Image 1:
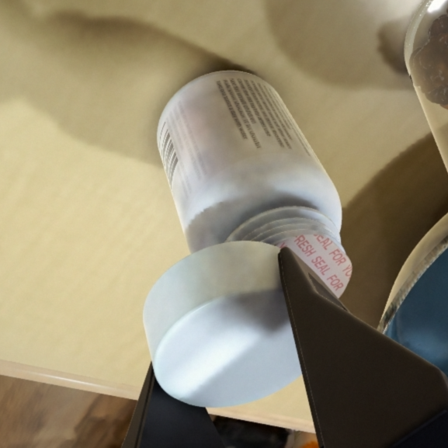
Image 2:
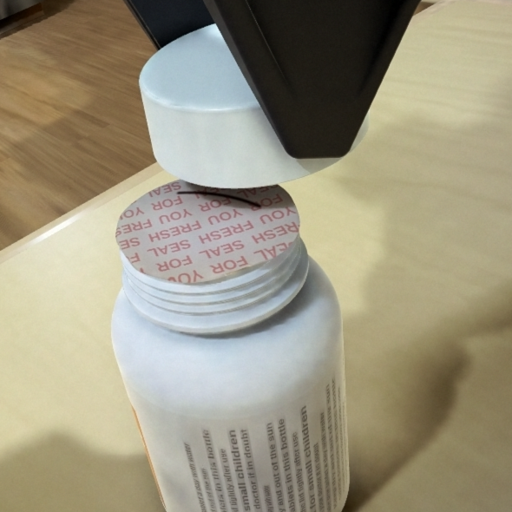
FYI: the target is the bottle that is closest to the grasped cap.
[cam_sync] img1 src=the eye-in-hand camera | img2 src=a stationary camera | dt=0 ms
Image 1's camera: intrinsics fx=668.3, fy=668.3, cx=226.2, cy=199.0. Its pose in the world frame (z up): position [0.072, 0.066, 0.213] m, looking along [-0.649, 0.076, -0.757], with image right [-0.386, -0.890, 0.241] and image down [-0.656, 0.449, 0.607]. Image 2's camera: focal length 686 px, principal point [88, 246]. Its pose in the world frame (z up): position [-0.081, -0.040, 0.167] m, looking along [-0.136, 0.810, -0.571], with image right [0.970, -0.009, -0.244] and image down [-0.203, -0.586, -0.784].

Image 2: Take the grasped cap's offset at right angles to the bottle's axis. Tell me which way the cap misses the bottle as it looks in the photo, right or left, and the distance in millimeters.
Right, 13.5 millimeters
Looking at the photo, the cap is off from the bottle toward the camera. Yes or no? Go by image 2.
No
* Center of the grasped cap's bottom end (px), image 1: [225, 303]
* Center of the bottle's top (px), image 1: [293, 286]
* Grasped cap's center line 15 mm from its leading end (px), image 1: [240, 347]
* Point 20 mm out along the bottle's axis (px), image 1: [317, 339]
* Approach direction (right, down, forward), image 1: [-0.24, -0.61, 0.76]
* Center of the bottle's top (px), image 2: [202, 221]
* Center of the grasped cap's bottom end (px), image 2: [256, 130]
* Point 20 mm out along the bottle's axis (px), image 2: [186, 134]
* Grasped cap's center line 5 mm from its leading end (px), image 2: [254, 109]
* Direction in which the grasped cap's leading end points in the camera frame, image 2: [0.25, 0.78, 0.57]
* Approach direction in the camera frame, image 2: [0.24, 0.78, 0.57]
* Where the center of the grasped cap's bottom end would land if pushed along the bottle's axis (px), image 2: [260, 162]
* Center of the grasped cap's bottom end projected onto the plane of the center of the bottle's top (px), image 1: [218, 282]
